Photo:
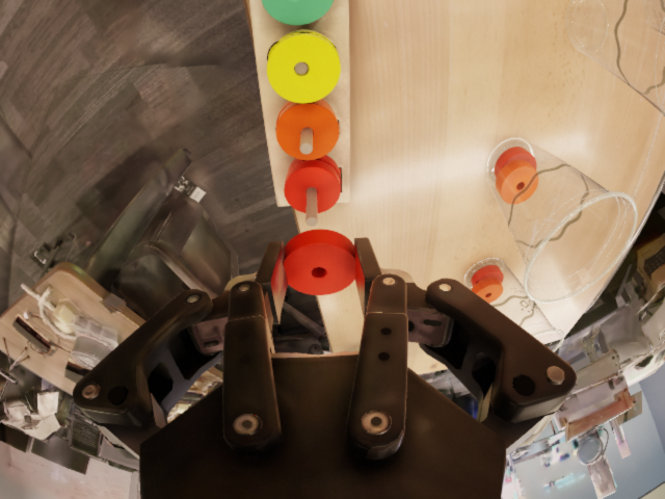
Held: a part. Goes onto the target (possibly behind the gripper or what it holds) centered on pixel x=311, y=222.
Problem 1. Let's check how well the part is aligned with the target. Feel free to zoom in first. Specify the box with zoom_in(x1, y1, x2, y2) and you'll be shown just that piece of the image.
zoom_in(260, 190, 380, 310)
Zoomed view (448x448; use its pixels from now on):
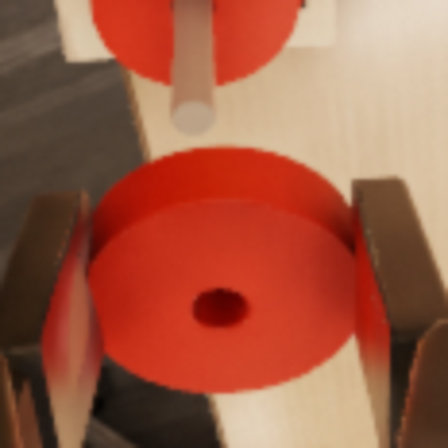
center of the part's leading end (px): (222,249)
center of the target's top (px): (193,119)
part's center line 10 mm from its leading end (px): (224,305)
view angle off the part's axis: 45 degrees
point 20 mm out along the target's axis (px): (195,209)
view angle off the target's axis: 39 degrees
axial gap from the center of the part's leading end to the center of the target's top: 29.6 mm
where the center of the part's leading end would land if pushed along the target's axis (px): (216,111)
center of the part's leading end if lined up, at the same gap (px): (196,258)
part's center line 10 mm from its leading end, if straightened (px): (224,305)
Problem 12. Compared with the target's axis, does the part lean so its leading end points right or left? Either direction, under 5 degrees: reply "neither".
neither
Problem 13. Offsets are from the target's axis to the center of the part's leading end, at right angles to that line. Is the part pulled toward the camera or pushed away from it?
pulled
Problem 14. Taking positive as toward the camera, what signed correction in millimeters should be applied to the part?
-1.6 mm
